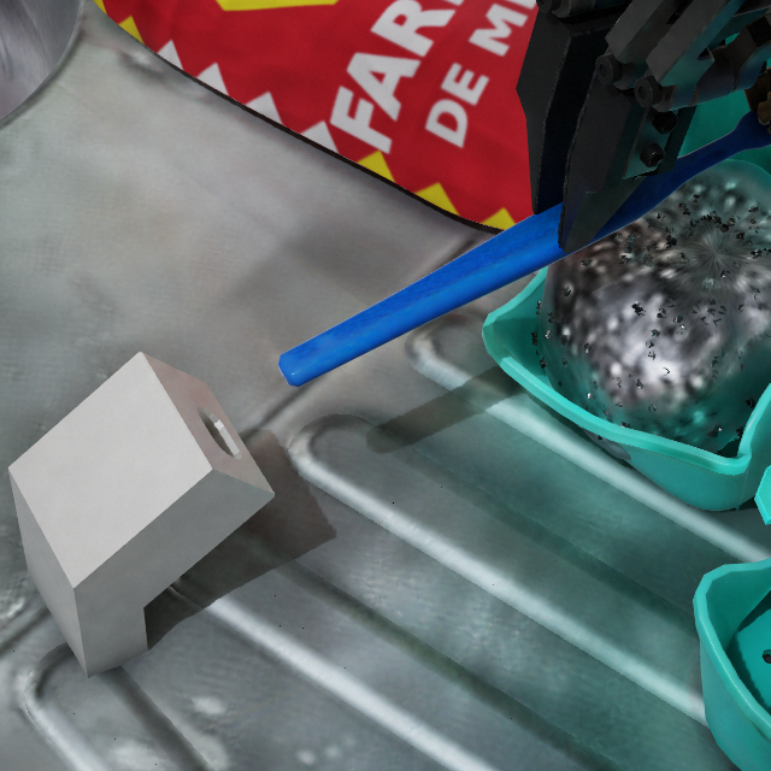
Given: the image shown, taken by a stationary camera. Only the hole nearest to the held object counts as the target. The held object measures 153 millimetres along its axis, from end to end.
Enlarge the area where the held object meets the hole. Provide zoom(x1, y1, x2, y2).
zoom(160, 250, 430, 520)
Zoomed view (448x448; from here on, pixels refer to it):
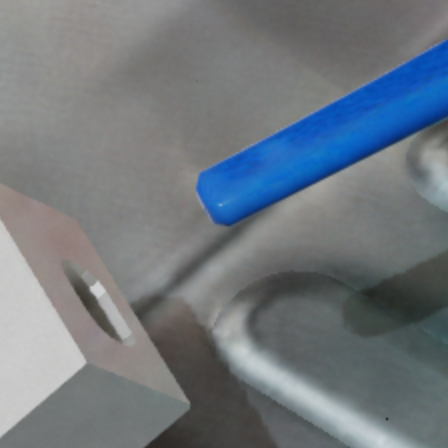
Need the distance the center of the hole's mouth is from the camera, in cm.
46.3 cm
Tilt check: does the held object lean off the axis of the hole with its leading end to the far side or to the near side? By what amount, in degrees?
23.0 degrees to the near side
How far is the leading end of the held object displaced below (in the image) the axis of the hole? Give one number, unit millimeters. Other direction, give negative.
-0.6
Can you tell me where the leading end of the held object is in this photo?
(204, 205)
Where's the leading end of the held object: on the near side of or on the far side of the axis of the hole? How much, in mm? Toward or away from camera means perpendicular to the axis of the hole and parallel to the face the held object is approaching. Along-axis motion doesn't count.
0.4 mm to the near side
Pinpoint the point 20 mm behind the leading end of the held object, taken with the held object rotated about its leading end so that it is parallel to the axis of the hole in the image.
(311, 113)
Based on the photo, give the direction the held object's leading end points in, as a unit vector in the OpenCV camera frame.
[-0.86, 0.46, -0.20]
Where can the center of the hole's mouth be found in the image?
(98, 302)
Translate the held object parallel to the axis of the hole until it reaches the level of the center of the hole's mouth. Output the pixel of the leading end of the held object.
(94, 300)
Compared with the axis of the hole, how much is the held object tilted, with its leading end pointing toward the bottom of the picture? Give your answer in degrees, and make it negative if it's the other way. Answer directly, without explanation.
-12.7
